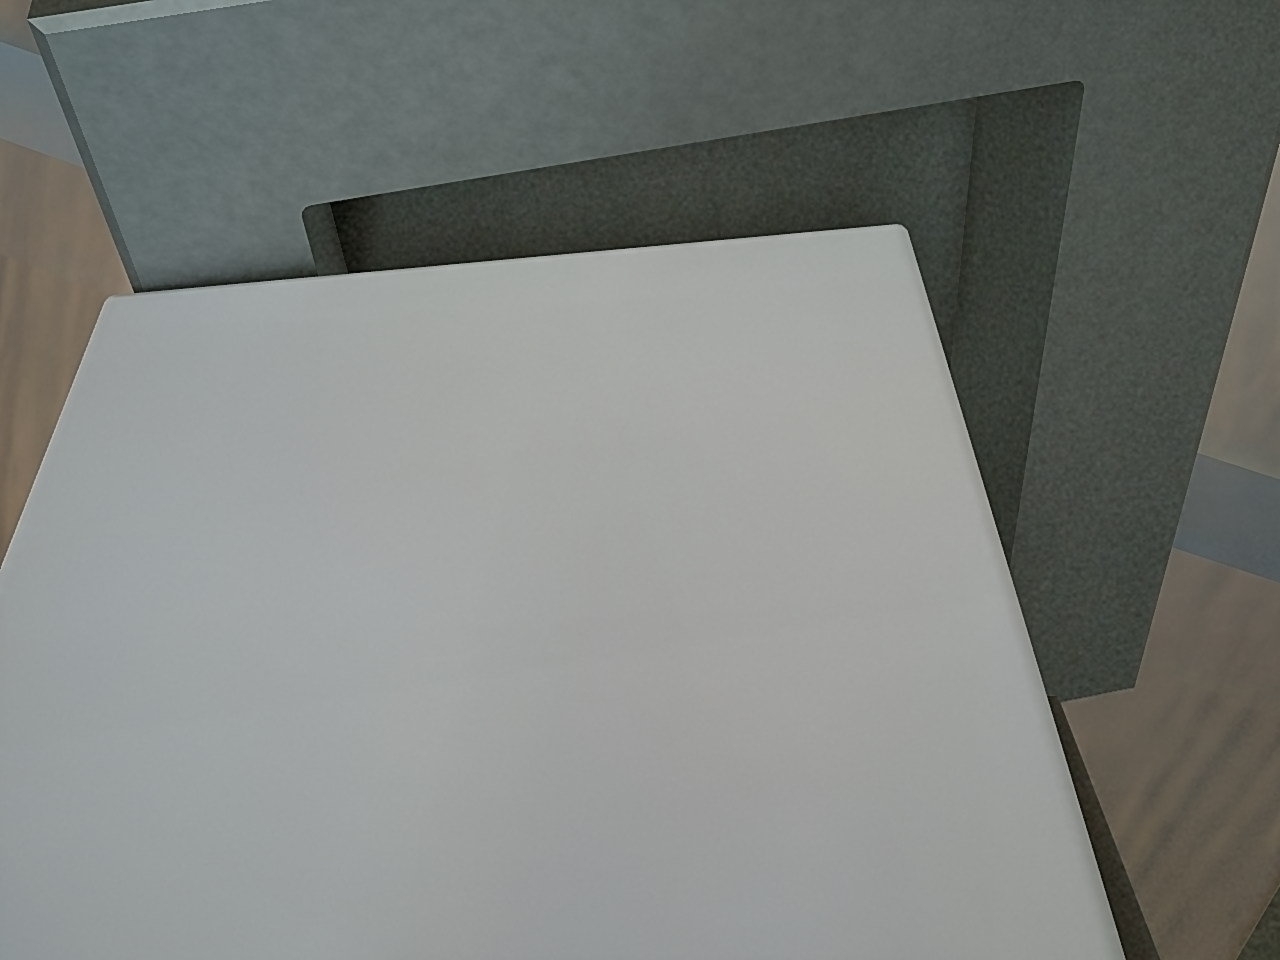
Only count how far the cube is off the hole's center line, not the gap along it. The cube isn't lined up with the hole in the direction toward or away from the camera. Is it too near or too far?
Too far
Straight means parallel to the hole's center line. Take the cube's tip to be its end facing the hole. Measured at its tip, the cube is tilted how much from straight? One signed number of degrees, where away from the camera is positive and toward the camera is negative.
+2°
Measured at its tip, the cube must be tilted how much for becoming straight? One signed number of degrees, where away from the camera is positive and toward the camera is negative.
-2°
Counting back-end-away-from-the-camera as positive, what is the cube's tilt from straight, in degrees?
-2 degrees
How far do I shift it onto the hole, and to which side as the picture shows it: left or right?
18 mm to the right
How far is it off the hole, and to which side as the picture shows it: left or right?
18 mm to the left
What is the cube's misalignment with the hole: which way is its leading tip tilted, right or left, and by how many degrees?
Right, 8 degrees
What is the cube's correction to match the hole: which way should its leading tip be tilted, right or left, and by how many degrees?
Left, 8 degrees
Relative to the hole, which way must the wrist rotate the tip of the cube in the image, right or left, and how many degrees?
Left, 8 degrees
